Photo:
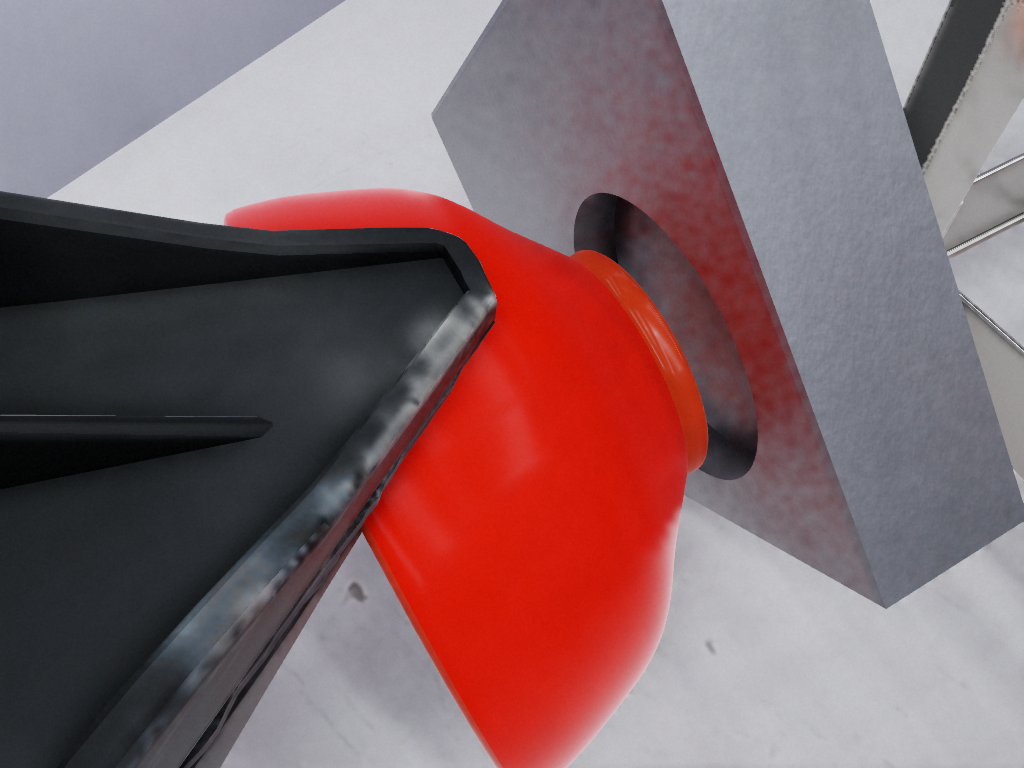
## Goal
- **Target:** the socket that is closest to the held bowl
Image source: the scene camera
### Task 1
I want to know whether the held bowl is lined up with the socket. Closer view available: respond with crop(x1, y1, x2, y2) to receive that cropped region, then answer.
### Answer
crop(320, 0, 910, 590)
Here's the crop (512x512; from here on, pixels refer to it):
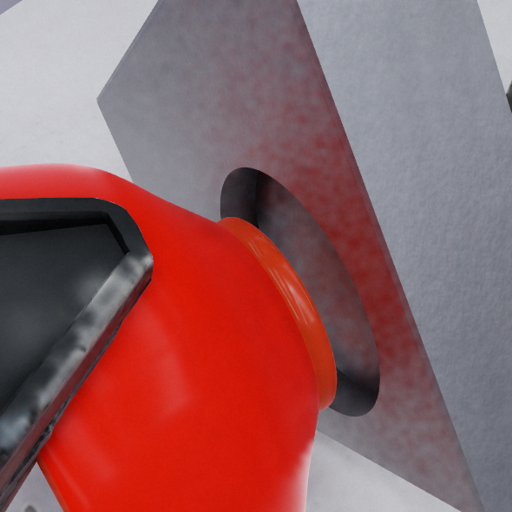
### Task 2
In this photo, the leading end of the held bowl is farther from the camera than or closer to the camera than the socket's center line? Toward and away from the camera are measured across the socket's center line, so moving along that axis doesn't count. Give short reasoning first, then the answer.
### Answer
Leading end at [273, 312], socket at [289, 296]
Gap along the axis ≈ 4.1 mm
Pushed straight in, it lands at [288, 305]
Its miss has a component of 5.6 px farther from the camera
Scale that way ≈ 1.56 px/mm
Offset = 5.6 / 1.56 = 3.6 mm
Final answer: farther
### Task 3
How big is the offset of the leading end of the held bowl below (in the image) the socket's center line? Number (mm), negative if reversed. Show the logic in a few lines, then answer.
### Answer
Leading end at [273, 312], socket at [289, 296]
Gap along the axis ≈ 4.1 mm
Pushed straight in, it lands at [288, 305]
Its miss has a component of 7.4 px down in the image
Scale that way ≈ 4.32 px/mm
Offset = 7.4 / 4.32 = 1.7 mm
Final answer: +1.7
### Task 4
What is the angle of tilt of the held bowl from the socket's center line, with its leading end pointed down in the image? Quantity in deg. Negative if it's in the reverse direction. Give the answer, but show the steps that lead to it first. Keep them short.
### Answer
Leading end at [273, 312]
50 mm back along its center line: [81, 415]
If it were straight, that would be at [80, 414]
The difference has a component of 0.9 px down in the image
At about 4.56 px/mm, that's 0.9 / 4.56 = 0.2 mm
Its tail end leans asin(0.2 / 50) = 0° that way
Final answer: 0
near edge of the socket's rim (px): [344, 266]
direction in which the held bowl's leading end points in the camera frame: [0.87, -0.45, 0.18]
